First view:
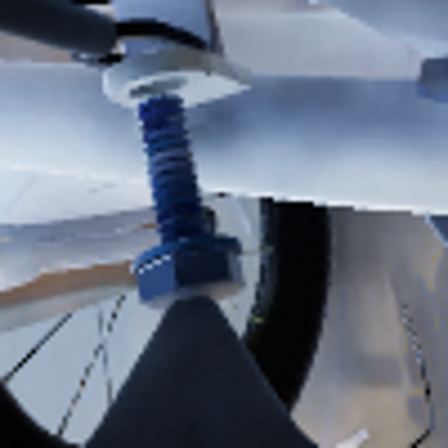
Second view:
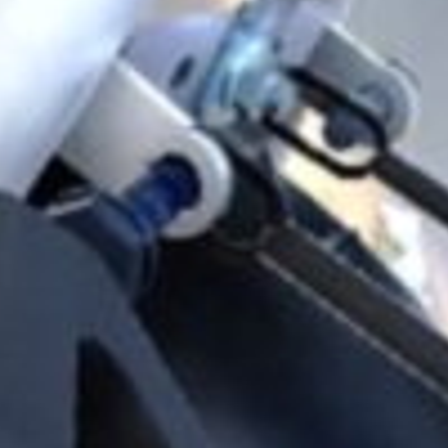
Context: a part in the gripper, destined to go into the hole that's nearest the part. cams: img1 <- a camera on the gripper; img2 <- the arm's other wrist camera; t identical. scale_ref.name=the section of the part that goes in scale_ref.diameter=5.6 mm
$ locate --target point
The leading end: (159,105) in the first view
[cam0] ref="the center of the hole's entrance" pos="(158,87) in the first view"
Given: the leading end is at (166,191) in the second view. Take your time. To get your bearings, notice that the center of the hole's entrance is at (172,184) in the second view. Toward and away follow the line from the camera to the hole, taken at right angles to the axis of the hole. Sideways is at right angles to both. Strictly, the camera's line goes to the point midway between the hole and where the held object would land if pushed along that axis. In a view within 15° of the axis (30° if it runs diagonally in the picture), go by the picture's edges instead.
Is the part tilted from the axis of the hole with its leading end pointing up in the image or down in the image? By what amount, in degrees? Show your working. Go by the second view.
Leading end at (166,191)
10 mm back along its center line: (129,221)
If it were straight, that would be at (120,210)
The difference has a component of 13.7 px down in the image
At about 9.96 px/mm, that's 13.7 / 9.96 = 1.4 mm
Its tail end leans asin(1.4 / 10) = 8° that way, so its leading end points up in the image
So: 8 deg up

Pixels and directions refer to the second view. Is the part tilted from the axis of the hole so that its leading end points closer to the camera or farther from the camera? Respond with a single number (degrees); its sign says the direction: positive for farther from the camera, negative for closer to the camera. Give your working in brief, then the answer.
Leading end at (166,191)
10 mm back along its center line: (129,221)
If it were straight, that would be at (120,210)
The difference has a component of 3.2 px closer to the camera
At about 8.4 px/mm, that's 3.2 / 8.4 = 0.4 mm
Its tail end leans asin(0.4 / 10) = 2° that way, so its leading end points farther from the camera
So: 2

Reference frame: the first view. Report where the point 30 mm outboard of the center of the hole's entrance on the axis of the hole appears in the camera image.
(213,360)

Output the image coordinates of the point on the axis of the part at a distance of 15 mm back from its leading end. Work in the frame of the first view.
(183,233)

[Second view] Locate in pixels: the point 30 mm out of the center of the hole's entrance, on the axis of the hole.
(14,250)

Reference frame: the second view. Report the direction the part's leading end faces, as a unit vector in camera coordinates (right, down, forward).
[0.40, -0.30, 0.87]

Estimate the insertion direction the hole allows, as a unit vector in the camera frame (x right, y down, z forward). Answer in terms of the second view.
[0.48, -0.19, 0.85]

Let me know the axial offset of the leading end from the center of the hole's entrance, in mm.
2.2

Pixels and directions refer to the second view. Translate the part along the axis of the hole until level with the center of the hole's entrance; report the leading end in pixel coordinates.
(175,187)

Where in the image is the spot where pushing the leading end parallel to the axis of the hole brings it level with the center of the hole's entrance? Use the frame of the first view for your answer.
(155,86)
